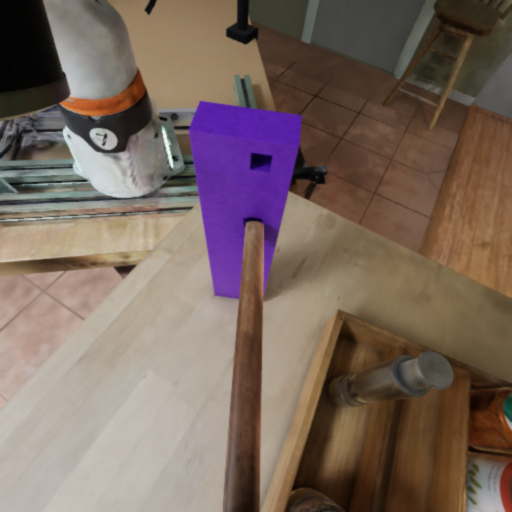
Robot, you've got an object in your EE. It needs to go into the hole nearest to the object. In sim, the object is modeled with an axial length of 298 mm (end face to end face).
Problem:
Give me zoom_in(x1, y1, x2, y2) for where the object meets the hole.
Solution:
zoom_in(180, 180, 290, 290)
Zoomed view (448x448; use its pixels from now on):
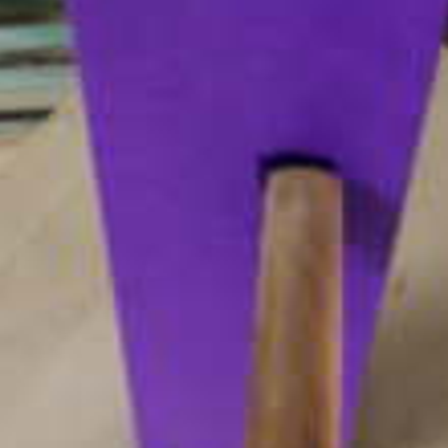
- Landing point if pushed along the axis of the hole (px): [305, 175]
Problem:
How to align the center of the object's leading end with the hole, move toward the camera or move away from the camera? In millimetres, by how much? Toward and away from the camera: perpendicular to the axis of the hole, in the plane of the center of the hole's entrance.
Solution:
Away, 2.5 mm
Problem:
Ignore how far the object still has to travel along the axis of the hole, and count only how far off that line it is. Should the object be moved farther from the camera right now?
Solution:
Yes
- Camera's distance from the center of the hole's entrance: 20.9 cm
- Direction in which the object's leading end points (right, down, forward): [0.04, -0.86, 0.51]
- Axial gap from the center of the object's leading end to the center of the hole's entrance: 3.1 mm
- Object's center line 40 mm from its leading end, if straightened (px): [269, 388]
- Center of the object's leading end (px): [303, 188]
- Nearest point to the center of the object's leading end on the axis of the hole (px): [300, 196]
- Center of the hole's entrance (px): [302, 183]
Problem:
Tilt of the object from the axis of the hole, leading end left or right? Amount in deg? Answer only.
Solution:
Left, 5°
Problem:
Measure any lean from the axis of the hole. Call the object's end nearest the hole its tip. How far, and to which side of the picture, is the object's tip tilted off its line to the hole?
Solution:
5° to the left
